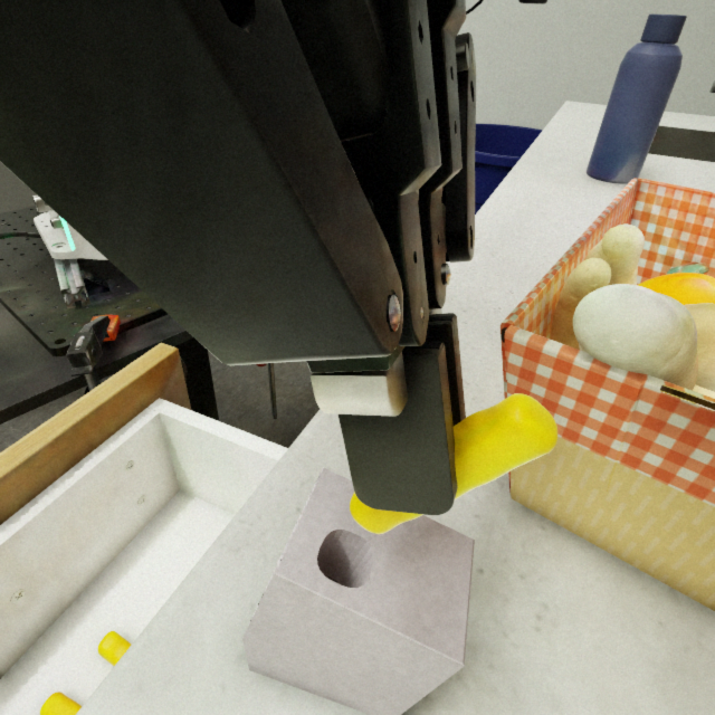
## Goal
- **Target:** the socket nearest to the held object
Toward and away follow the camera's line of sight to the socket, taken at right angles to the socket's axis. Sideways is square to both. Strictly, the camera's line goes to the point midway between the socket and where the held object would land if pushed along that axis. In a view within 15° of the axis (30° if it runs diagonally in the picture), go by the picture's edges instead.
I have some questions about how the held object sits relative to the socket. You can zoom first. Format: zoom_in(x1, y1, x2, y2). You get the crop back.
zoom_in(180, 340, 510, 670)
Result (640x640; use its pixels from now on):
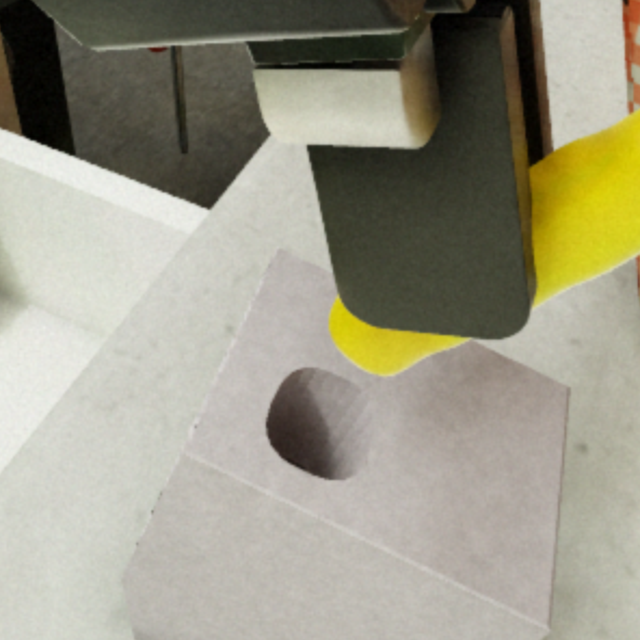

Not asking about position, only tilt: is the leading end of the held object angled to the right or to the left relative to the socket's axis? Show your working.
Leading end at (359, 331)
30 mm back along its center line: (529, 239)
If it were straight, that would be at (449, 186)
The difference has a component of 97.5 px to the right
At about 9.04 px/mm, that's 97.5 / 9.04 = 10.8 mm
Its rear end leans asin(10.8 / 30) = 21° that way, so its leading end points to the left
So: Left
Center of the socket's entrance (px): (323, 422)
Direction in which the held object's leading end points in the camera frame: [-0.64, 0.53, 0.55]
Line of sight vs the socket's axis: 33°
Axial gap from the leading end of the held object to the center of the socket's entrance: 22.4 mm
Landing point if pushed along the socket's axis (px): (306, 415)
